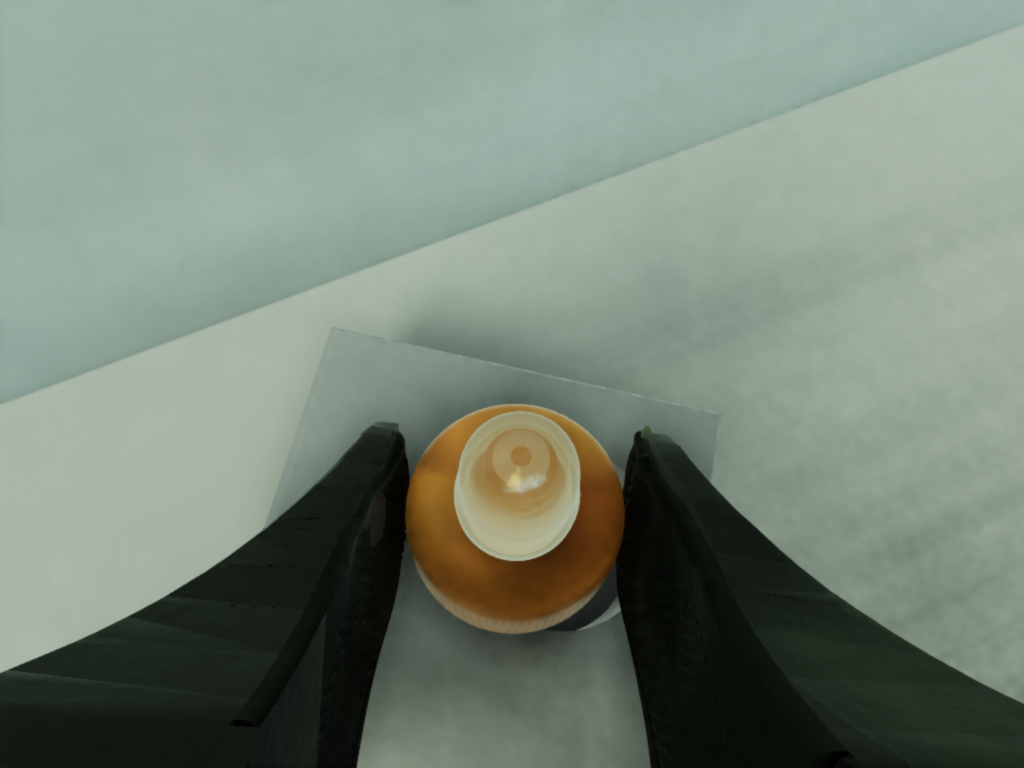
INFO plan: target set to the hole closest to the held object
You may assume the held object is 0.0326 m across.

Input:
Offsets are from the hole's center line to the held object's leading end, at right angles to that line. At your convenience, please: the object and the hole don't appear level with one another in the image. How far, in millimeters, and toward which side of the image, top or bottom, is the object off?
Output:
Toward the bottom, 1.1 mm

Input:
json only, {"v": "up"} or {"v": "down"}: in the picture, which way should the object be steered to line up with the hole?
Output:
{"v": "up"}

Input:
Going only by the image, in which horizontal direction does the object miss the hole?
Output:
Leftward

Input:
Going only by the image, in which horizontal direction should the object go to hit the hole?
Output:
Rightward
